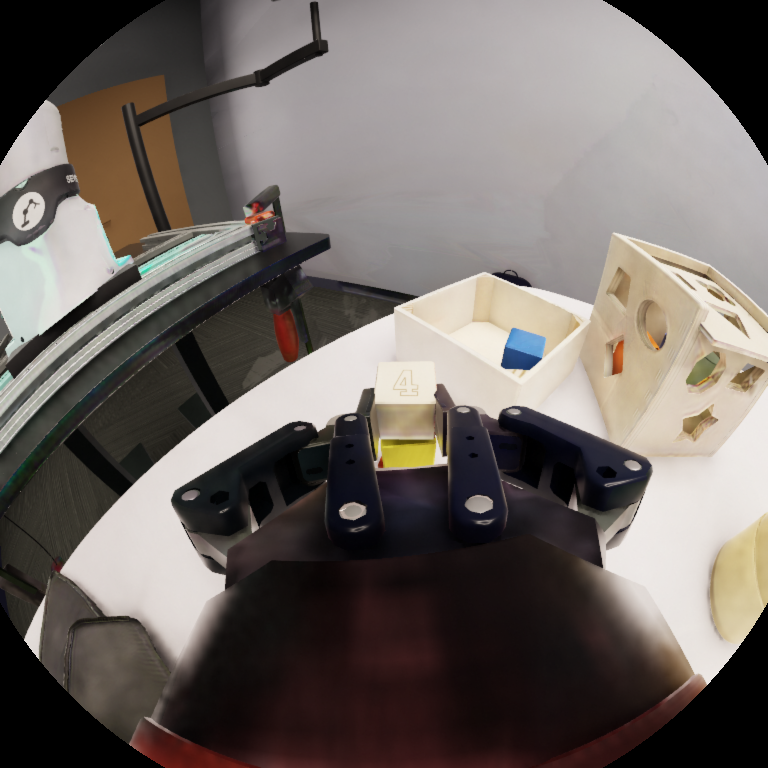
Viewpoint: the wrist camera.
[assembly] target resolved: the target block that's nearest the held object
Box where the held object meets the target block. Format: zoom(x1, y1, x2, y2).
zoom(340, 350, 450, 460)
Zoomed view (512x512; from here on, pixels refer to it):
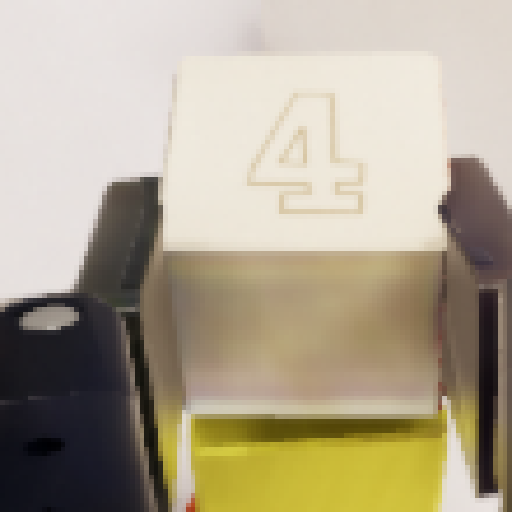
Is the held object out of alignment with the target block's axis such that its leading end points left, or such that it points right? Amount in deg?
1° right
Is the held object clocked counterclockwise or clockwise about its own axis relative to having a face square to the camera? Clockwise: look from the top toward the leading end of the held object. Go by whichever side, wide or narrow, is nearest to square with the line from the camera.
clockwise
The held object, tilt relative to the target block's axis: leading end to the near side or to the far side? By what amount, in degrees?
1° to the far side
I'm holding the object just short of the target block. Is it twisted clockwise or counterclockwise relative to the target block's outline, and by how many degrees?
Clockwise, 6 degrees.
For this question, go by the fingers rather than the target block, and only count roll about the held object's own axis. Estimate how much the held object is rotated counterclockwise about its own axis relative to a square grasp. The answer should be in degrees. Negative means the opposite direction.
-5
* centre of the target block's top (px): [310, 342]
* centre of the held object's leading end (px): [314, 318]
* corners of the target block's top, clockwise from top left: [183, 259], [418, 242], [452, 434], [187, 454]
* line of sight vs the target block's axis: 40°
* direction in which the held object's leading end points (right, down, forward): [0.09, 0.72, 0.69]
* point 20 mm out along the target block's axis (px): [307, 226]
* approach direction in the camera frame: [0.07, 0.73, 0.68]
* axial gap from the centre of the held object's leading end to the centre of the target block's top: 5 mm
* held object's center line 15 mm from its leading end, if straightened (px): [311, 229]
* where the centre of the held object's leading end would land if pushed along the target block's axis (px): [314, 343]
